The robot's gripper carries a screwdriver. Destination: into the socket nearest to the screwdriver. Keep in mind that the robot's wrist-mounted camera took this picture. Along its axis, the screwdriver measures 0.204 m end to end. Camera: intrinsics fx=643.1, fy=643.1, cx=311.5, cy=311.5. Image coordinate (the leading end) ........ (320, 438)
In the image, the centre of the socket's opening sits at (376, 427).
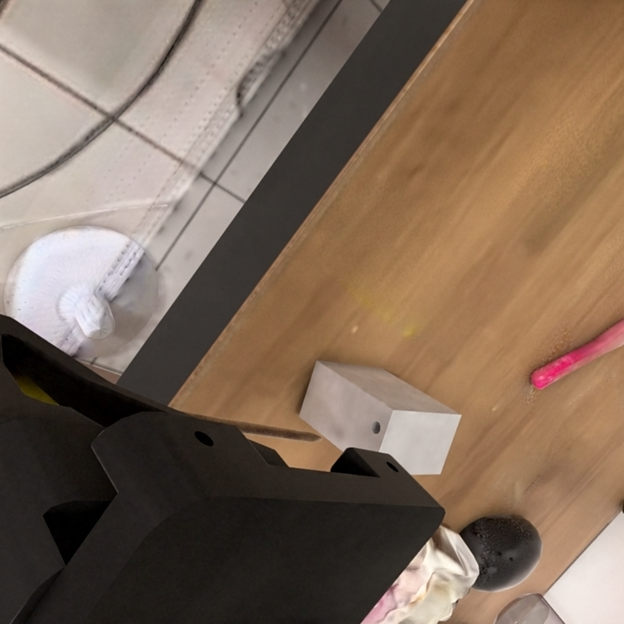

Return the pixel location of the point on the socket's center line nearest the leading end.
(334, 425)
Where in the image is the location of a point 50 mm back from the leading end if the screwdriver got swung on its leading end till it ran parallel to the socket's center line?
(218, 435)
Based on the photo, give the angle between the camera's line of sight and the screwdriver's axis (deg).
31°
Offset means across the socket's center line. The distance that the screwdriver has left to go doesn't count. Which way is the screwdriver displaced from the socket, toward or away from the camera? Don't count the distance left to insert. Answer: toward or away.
away
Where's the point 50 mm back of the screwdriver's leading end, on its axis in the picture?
(249, 427)
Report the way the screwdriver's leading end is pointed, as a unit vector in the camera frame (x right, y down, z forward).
[0.52, 0.24, 0.82]
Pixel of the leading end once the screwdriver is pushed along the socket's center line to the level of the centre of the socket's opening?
(361, 439)
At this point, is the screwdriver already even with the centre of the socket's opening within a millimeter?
No
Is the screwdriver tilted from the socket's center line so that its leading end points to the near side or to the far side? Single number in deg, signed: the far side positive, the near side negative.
20
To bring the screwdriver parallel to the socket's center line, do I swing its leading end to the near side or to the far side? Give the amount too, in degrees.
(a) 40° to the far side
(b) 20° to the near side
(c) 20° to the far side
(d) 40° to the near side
b
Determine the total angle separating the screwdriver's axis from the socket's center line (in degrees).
20°
